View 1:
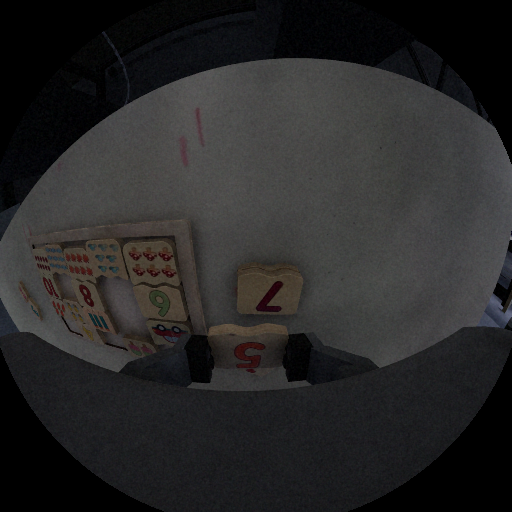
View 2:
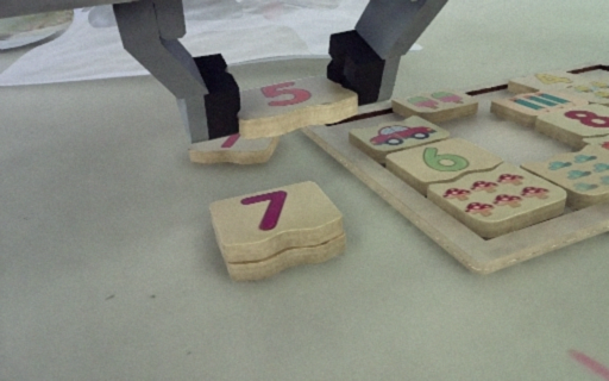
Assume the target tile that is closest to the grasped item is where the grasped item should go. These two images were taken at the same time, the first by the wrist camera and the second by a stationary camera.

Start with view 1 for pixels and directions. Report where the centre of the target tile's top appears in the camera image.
[269, 295]
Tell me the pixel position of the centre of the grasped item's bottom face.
[248, 343]
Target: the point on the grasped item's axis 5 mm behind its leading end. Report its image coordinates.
[248, 351]
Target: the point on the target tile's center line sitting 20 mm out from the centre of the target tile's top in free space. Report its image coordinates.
[273, 320]
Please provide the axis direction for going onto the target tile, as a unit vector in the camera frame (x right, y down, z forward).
[-0.03, -0.40, 0.92]
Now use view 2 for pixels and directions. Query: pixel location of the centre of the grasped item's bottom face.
[289, 114]
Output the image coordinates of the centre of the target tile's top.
[274, 210]
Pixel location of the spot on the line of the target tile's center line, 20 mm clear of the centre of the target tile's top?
[267, 149]
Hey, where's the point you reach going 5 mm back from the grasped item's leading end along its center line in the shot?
[288, 98]
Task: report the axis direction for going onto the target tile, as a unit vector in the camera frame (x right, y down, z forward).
[0.07, 0.88, 0.47]
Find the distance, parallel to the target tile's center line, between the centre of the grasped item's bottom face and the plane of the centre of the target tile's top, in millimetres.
24 mm
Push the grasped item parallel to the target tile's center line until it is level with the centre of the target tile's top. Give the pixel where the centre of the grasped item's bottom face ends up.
[295, 185]
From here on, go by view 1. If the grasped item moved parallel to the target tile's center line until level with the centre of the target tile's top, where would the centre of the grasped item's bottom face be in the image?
[248, 312]
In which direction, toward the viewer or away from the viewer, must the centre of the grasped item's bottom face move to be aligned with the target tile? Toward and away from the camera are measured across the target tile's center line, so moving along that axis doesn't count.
toward
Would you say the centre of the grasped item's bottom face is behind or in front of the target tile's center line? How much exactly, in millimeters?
11 mm behind
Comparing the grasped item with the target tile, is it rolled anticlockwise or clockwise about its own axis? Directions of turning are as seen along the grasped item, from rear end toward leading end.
anticlockwise
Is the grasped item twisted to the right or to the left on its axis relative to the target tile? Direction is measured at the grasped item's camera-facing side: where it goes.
left
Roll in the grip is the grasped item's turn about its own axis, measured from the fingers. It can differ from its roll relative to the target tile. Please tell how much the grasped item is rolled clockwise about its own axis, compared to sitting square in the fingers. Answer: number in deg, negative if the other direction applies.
0
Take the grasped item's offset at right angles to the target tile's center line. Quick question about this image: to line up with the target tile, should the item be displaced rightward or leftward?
It should be displaced rightward.
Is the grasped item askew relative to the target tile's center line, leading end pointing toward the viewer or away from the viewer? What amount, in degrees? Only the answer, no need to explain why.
1° away
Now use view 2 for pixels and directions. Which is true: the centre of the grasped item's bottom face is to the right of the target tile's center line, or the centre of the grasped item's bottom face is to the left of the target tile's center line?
right
